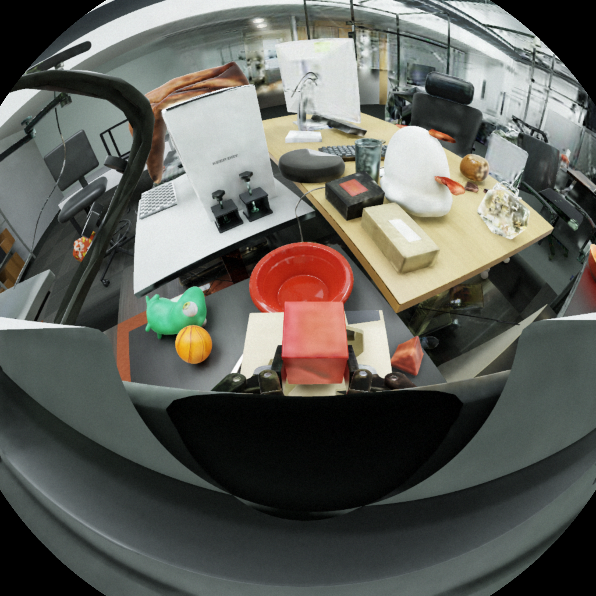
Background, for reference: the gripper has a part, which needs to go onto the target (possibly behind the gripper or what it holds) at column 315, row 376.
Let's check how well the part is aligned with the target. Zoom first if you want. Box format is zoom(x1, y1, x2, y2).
zoom(170, 240, 480, 550)
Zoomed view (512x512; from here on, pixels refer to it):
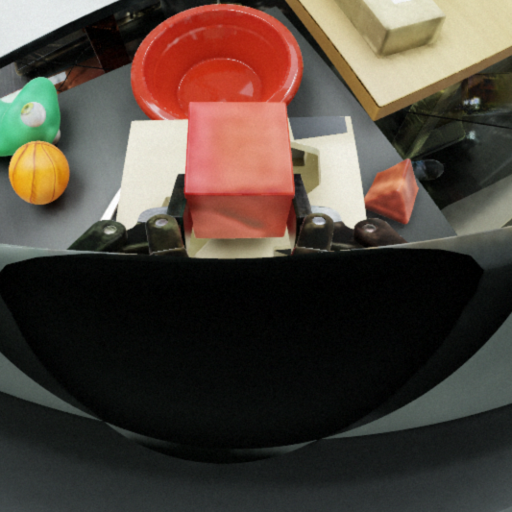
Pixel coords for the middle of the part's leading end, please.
(239, 196)
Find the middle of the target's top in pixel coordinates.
(240, 225)
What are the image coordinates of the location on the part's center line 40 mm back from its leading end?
(235, 160)
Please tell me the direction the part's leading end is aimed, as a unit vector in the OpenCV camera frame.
[0.09, 0.61, 0.79]
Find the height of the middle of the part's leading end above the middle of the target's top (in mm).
14.6 mm
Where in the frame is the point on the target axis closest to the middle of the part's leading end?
(239, 216)
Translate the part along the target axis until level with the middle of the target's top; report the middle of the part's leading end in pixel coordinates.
(239, 206)
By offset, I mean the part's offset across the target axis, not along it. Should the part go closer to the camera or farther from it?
Closer
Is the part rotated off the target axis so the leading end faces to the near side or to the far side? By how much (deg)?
Near side, 1°
